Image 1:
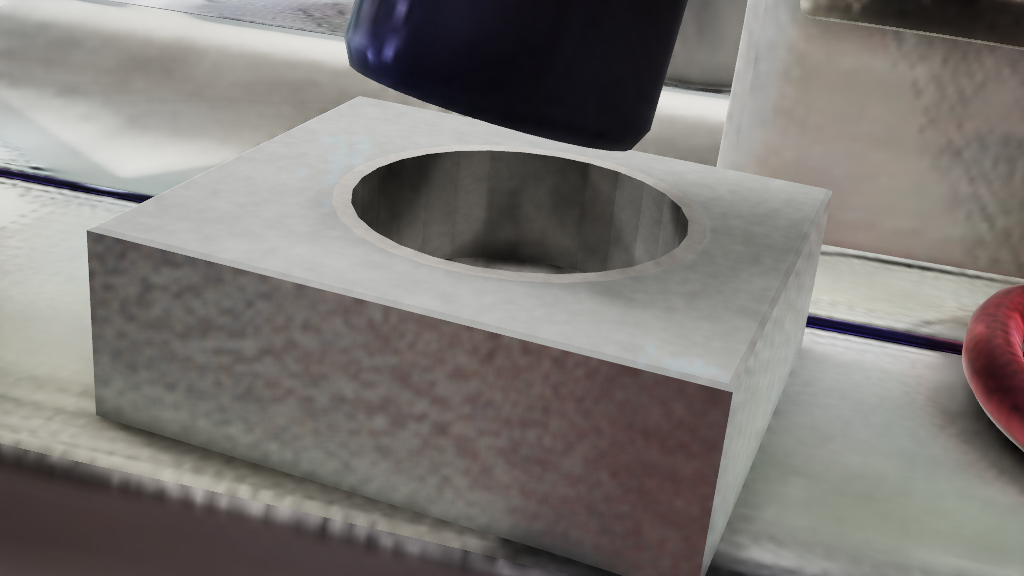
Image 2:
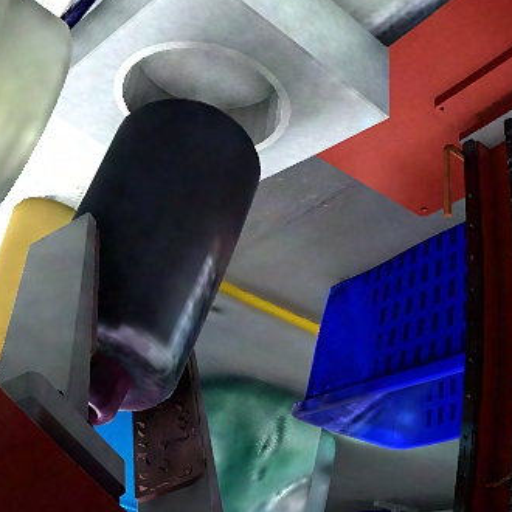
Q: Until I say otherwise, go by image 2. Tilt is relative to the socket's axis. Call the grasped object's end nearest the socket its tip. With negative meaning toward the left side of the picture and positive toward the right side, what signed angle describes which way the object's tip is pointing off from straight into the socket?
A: +6.6°
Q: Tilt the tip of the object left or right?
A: Left
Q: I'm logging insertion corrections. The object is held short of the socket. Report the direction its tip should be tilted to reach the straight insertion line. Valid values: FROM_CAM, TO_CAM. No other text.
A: TO_CAM
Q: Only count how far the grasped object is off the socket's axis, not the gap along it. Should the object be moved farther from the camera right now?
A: No
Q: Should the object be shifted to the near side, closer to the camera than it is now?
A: Yes
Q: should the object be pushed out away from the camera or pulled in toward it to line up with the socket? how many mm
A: pulled in toward the camera, 7 mm
